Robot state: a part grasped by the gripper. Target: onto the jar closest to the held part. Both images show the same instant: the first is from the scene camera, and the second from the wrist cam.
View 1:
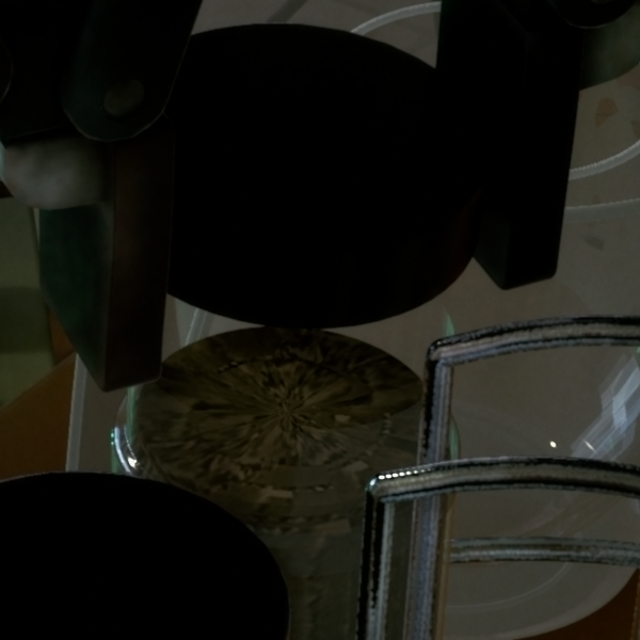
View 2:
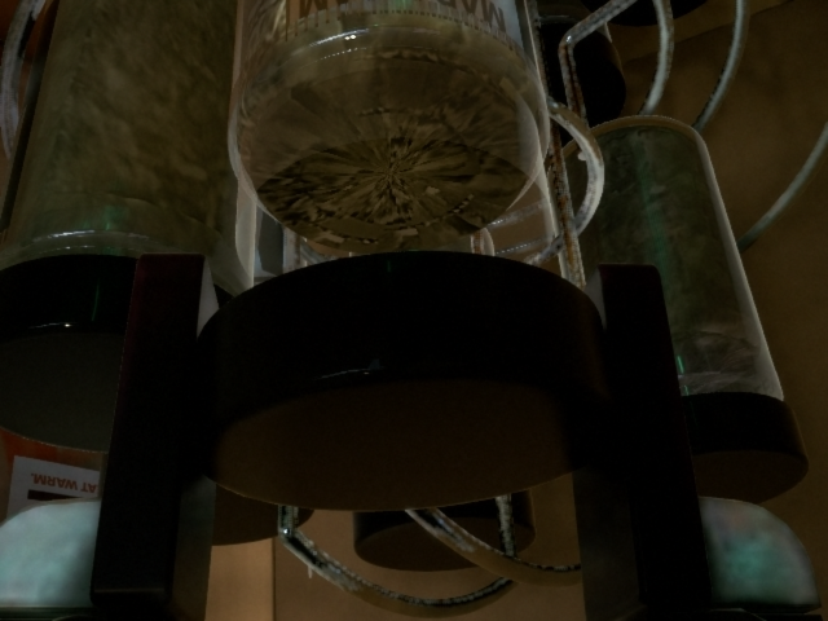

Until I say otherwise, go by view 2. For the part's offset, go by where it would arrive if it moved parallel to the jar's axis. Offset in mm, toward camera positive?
2.1 mm
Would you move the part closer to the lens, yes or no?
No
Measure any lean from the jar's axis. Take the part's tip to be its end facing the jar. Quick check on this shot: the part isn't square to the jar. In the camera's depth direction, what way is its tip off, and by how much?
Toward the camera, 4°
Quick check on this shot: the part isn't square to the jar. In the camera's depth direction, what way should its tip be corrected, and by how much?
Away from the camera, 4°
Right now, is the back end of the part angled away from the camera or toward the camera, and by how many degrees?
Away from the camera, 4 degrees
